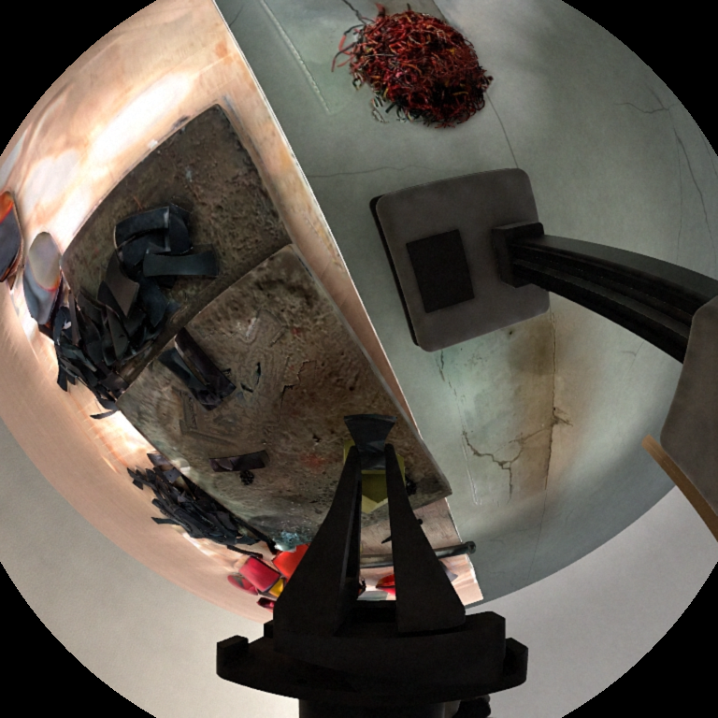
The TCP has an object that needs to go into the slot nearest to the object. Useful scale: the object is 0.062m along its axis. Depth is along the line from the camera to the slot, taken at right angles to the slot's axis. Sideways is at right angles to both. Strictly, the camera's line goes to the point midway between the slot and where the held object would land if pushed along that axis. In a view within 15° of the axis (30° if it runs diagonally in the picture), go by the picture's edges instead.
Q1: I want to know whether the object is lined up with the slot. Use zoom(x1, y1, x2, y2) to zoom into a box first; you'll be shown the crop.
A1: zoom(310, 390, 440, 520)
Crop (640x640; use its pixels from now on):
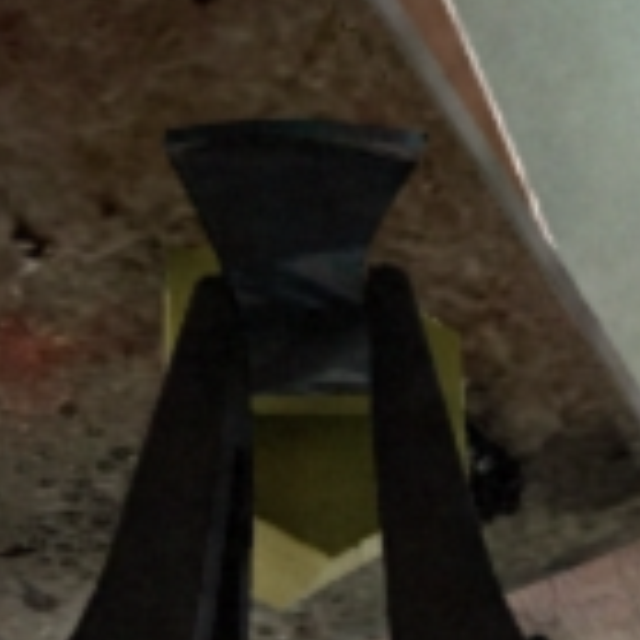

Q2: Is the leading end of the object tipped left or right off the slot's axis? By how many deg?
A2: right, 11°

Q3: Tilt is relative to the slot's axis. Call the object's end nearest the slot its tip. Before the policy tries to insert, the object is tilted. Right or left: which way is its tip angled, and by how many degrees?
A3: Right, 11 degrees

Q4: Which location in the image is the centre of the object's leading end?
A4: [337, 390]

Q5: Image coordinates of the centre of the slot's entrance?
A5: [328, 404]

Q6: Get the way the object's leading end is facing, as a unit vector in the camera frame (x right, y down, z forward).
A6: [0.11, 0.64, 0.76]

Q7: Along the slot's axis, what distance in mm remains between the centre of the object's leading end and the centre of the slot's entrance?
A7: 5.7 mm

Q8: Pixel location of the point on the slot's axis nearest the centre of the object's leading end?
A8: [337, 391]

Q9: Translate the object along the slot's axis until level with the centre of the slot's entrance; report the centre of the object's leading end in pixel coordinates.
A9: [328, 404]
